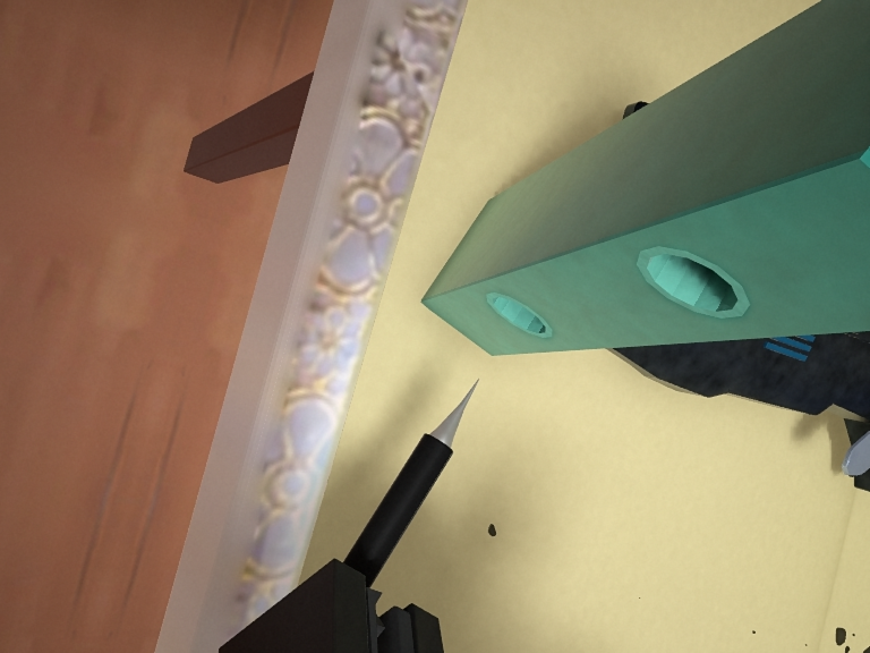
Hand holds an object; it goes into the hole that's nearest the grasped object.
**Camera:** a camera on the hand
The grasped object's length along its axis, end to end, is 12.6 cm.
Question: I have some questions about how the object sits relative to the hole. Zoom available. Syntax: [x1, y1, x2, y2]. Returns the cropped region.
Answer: [350, 200, 660, 510]
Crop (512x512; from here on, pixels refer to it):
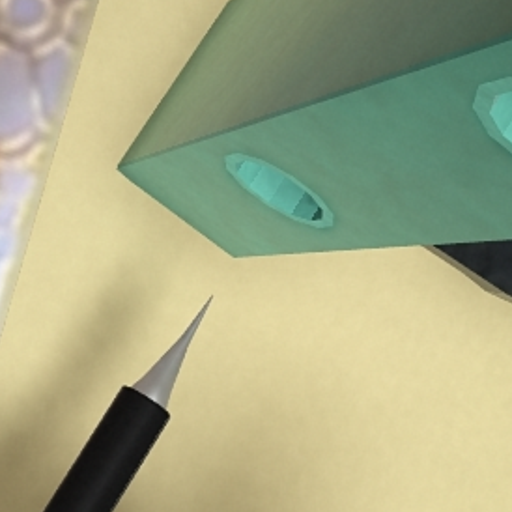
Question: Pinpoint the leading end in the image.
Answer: (213,294)
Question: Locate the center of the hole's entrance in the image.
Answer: (278,191)
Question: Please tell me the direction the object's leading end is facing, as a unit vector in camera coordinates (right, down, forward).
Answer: [0.53, -0.81, 0.23]
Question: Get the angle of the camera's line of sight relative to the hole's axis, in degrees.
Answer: 73
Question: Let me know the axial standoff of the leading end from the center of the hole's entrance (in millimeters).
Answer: 15.5
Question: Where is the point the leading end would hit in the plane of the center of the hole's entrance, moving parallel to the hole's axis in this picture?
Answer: (283,184)
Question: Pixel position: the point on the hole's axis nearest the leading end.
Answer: (210,299)
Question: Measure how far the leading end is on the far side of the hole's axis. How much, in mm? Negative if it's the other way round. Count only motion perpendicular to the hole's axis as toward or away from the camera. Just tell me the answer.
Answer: -3.1
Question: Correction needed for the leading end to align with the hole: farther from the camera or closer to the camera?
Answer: farther
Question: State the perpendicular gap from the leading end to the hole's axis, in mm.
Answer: 3.1
